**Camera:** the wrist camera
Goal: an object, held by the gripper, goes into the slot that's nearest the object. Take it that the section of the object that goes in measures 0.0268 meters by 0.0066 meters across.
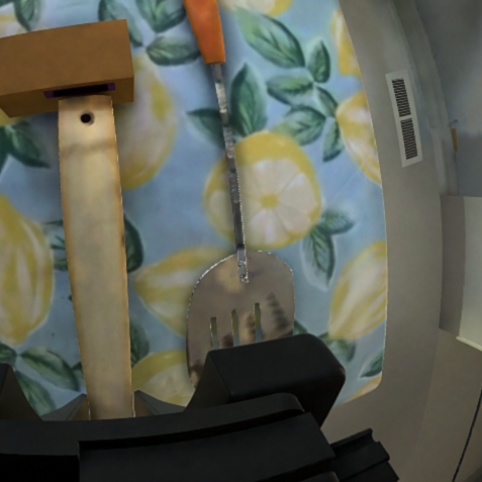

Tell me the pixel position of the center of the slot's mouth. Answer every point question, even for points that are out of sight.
(79, 90)

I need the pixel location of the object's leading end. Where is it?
(83, 98)

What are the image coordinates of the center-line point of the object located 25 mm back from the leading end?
(87, 144)

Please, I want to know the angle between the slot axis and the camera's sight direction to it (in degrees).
64

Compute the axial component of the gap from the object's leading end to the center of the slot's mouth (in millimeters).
1

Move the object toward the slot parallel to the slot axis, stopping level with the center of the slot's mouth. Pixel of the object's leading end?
(83, 95)

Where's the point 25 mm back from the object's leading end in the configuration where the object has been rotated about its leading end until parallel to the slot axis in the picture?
(87, 145)

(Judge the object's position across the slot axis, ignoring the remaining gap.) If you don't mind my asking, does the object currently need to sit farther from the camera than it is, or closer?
closer

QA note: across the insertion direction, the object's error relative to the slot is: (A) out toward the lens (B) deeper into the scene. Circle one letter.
B

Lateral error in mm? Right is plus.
2 mm

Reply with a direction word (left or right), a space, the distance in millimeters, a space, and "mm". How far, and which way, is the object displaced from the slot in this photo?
right 2 mm

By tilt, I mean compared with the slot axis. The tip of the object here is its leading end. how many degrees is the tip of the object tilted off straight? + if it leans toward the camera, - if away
-4°

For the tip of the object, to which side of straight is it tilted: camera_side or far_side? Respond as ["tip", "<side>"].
["tip", "far_side"]

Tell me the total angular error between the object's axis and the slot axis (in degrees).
4
